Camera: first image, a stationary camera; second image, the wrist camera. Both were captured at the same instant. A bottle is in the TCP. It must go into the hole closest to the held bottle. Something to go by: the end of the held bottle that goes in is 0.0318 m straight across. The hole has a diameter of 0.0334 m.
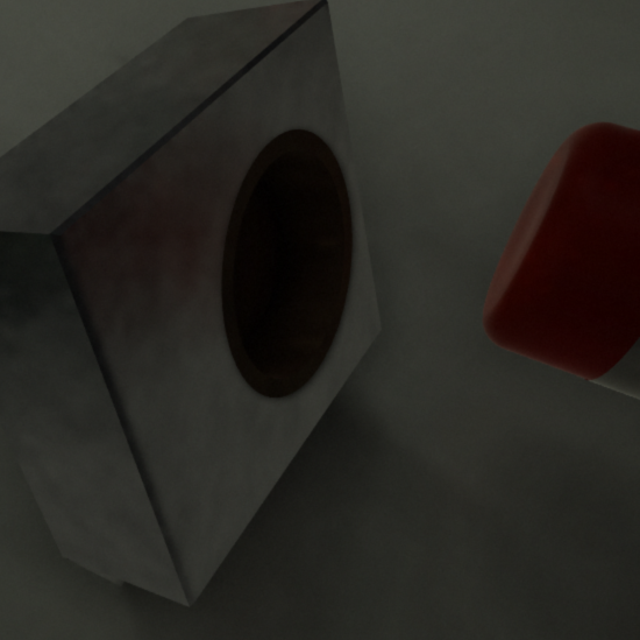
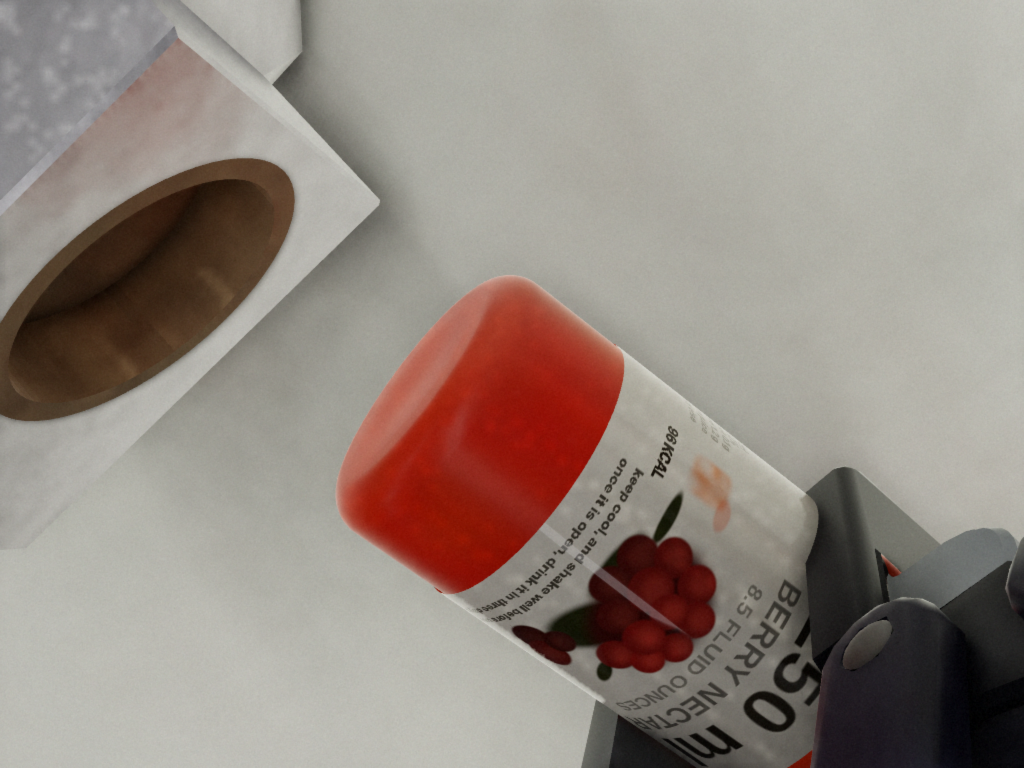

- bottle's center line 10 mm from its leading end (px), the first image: (602, 255)
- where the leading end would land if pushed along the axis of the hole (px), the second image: (250, 203)
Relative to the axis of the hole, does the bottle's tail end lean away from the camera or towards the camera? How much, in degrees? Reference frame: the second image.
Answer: away, 24°
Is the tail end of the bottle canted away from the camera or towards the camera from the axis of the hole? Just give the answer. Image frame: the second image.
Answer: away
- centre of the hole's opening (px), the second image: (149, 295)
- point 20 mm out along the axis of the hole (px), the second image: (267, 431)
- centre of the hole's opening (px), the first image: (293, 266)
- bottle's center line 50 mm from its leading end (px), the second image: (763, 639)
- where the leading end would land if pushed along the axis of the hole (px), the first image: (336, 223)
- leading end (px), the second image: (412, 383)
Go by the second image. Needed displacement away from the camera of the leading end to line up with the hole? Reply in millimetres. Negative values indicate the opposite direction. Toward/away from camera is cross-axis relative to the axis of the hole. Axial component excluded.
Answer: 1.5
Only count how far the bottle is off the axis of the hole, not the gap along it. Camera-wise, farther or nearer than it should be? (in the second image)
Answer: Nearer
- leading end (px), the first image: (523, 229)
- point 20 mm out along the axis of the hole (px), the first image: (433, 276)
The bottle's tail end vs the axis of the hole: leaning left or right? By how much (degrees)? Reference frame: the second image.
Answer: right, 13°
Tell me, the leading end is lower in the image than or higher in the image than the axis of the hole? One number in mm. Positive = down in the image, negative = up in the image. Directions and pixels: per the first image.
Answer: -6.8
